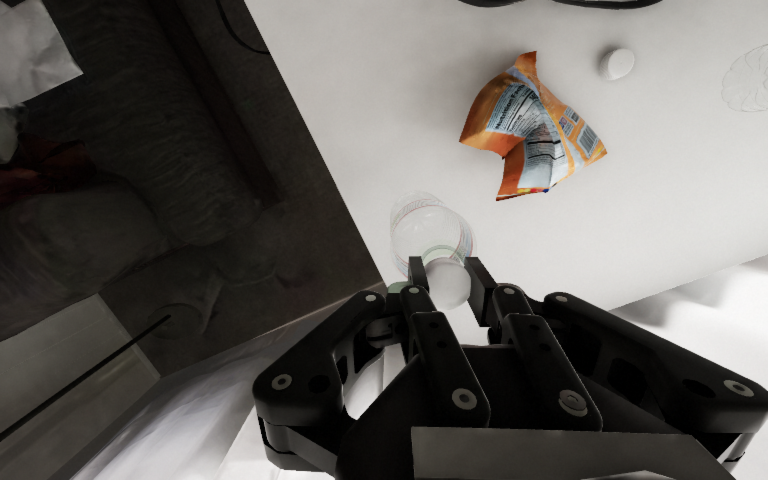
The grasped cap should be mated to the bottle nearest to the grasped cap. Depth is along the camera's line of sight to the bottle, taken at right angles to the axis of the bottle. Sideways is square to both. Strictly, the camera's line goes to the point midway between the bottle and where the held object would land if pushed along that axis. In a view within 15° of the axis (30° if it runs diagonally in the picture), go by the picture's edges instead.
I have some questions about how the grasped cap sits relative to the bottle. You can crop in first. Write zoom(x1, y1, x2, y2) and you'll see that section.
zoom(390, 210, 490, 310)
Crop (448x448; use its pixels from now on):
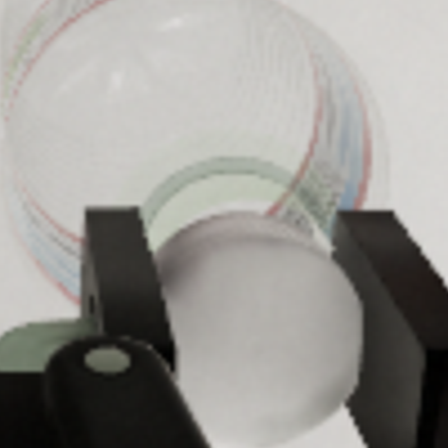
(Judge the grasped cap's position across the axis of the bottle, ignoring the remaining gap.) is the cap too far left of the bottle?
yes
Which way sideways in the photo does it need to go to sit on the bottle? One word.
right
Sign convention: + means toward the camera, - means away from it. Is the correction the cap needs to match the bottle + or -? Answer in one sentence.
The correction is +.
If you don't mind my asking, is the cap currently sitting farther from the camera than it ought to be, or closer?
farther
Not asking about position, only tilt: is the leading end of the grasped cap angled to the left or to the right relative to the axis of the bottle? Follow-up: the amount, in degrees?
Left, 3°
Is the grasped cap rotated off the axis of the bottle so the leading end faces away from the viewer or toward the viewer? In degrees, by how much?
Away, 4°
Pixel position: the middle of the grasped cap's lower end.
[237, 316]
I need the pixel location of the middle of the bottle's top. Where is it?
[231, 258]
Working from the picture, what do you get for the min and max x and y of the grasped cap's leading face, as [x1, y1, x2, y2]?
[129, 211, 346, 418]
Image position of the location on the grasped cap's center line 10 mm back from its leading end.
[253, 343]
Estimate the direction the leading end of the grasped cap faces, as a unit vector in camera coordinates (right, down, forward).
[0.01, -0.18, 0.98]
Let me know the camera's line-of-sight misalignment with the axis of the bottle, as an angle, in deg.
23°
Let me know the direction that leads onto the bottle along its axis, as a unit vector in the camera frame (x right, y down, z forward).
[0.03, -0.27, 0.96]
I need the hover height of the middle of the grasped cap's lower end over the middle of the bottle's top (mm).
14.0 mm
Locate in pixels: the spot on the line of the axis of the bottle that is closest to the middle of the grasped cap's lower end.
[249, 298]
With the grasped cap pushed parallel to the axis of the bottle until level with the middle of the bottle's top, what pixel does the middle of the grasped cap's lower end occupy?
[220, 275]
